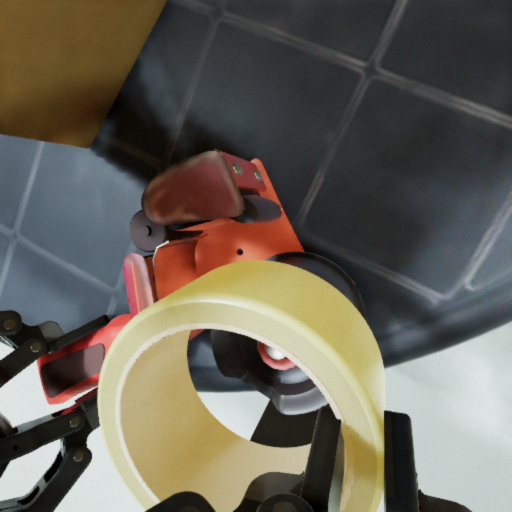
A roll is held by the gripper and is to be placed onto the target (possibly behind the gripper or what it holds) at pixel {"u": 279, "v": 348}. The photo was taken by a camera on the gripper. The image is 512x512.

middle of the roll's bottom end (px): (266, 369)
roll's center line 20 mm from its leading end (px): (251, 393)
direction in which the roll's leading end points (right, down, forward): [0.30, -0.20, 0.93]
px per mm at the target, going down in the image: 2.0
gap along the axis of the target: 19 mm
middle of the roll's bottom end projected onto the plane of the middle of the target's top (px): (275, 353)
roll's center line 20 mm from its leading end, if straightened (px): (252, 390)
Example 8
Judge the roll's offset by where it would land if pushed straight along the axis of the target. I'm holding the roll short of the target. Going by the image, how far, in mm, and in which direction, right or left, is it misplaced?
2 mm, left
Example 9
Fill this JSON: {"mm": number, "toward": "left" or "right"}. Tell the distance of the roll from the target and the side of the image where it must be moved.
{"mm": 2, "toward": "right"}
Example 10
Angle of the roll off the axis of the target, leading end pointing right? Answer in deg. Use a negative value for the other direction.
1.7
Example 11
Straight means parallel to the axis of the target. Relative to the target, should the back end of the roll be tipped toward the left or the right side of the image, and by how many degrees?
Toward the right side, 1.7 degrees
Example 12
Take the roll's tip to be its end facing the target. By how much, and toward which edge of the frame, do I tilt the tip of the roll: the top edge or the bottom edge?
4.8° toward the bottom edge
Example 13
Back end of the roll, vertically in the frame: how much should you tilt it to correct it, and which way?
4.8°, up
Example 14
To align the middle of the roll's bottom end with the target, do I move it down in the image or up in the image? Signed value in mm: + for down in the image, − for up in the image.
-3
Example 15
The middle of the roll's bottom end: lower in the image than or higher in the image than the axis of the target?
lower
